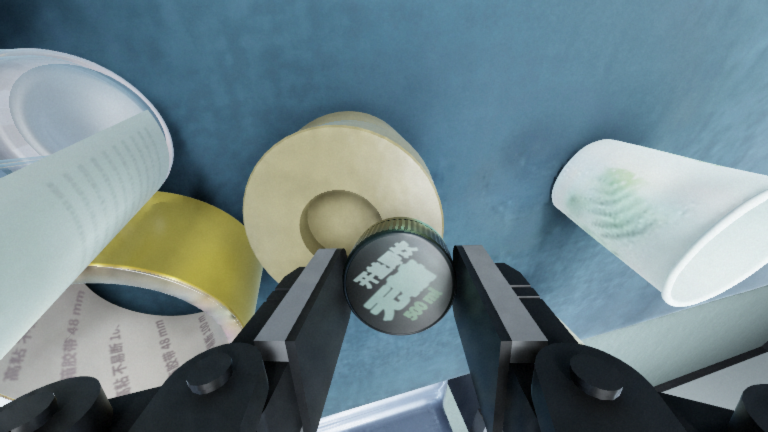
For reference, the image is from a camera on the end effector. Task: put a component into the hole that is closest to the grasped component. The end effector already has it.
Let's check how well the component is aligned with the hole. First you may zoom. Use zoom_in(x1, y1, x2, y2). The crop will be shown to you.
zoom_in(280, 70, 590, 380)
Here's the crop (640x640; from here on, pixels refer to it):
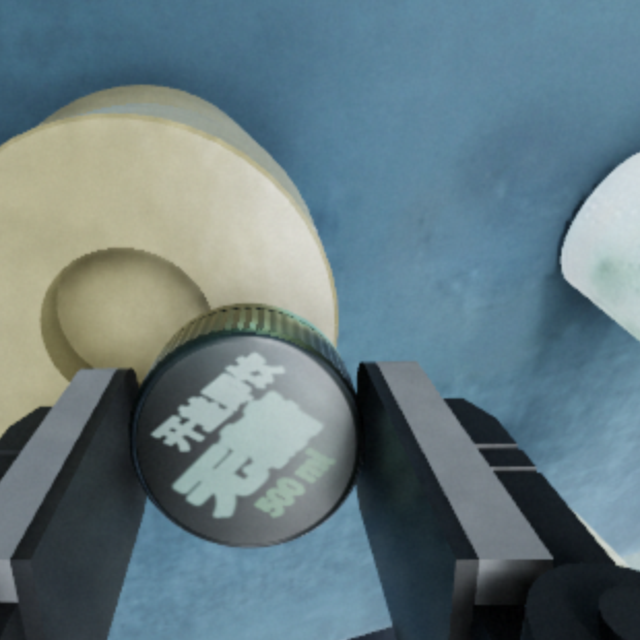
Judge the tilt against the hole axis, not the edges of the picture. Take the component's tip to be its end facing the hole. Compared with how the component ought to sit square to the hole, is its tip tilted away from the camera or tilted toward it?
Away from the camera
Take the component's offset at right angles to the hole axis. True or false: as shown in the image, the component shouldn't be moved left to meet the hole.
False
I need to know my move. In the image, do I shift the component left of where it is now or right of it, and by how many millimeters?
Left of it, 22.4 mm
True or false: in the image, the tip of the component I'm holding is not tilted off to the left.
True
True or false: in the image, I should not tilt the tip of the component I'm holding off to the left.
False
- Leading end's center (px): (248,400)
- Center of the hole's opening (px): (127,332)
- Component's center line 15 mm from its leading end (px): (248,445)
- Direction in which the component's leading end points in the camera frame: [0.07, -0.21, 0.98]
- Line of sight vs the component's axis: 22 degrees
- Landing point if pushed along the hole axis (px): (249,345)
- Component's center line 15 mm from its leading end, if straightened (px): (248,463)
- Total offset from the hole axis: 22.6 mm
